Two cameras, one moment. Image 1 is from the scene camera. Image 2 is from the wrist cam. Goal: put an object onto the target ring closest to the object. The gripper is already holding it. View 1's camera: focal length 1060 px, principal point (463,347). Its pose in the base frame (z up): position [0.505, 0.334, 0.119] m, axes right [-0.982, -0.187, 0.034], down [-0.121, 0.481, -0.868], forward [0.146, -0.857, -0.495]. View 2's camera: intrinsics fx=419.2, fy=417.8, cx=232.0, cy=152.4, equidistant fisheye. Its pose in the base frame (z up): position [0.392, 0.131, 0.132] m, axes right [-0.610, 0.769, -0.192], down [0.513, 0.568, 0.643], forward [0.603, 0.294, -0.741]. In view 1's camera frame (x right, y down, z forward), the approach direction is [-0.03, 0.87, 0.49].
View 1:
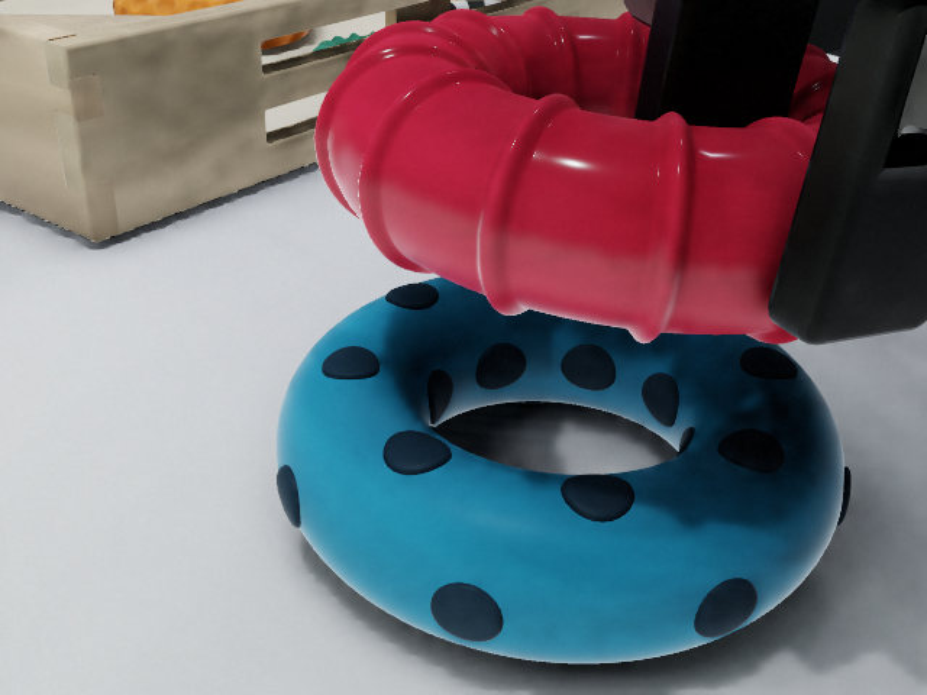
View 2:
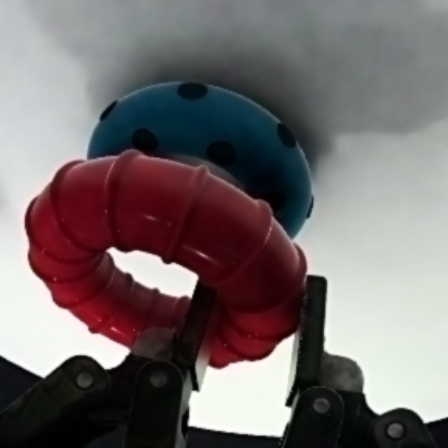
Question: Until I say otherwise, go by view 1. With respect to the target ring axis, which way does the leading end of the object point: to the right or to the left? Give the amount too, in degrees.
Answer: Left, 3°
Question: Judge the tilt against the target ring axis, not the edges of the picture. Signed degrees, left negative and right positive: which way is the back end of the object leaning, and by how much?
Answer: +3°
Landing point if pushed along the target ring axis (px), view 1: (605,355)
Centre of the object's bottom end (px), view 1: (619,236)
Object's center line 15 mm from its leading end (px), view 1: (634,145)
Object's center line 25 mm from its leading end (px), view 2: (149,304)
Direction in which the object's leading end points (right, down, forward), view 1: [-0.09, 0.88, 0.46]
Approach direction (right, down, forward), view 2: [0.19, -0.64, 0.74]
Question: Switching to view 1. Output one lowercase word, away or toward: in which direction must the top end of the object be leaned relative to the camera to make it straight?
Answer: toward
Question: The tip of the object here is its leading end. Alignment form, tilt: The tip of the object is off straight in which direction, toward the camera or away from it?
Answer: The tip is off straight by 3° toward the camera.
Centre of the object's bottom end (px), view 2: (172,246)
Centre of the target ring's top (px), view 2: (185,212)
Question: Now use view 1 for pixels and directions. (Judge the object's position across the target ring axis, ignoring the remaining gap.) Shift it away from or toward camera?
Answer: Toward
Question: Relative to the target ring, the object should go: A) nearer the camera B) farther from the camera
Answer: A
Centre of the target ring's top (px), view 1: (562,358)
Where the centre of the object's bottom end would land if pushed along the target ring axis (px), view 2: (189,200)
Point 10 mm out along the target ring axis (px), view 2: (178,232)
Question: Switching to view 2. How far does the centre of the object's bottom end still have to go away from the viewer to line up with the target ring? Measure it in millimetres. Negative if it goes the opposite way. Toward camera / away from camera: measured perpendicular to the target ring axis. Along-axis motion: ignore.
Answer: 7.7
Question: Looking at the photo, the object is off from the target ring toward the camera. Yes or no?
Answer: Yes
